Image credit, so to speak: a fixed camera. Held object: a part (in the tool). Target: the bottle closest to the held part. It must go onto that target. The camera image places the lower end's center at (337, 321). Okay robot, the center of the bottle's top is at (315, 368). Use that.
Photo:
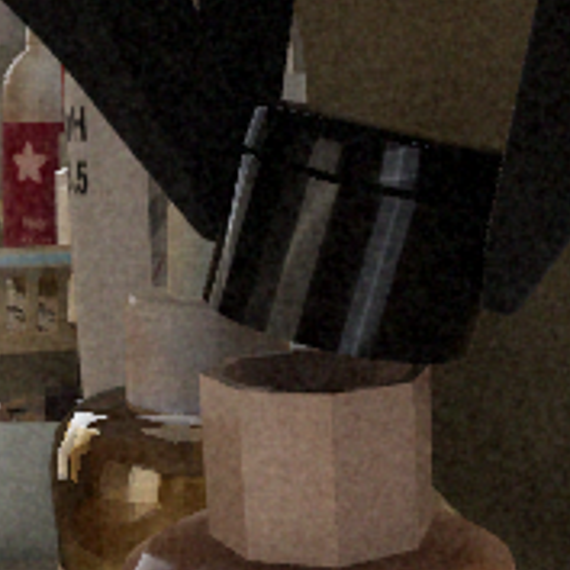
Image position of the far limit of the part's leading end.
(336, 295)
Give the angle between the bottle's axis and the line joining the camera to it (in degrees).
78°
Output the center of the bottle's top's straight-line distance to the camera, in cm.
11.0 cm
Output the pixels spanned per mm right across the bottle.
10.6
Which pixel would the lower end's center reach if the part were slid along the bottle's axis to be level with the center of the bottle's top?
(338, 360)
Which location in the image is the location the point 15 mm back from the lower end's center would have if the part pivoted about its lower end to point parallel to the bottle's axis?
(335, 165)
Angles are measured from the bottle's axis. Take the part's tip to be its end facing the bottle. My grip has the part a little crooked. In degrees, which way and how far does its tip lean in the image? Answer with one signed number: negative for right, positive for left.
12°
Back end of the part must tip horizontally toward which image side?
Left
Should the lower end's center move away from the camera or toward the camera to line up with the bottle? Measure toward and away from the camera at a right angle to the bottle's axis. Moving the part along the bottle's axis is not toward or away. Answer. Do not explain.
Toward
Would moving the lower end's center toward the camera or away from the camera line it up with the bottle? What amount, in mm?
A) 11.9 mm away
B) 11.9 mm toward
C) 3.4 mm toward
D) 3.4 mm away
C
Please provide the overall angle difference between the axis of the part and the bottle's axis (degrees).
13°
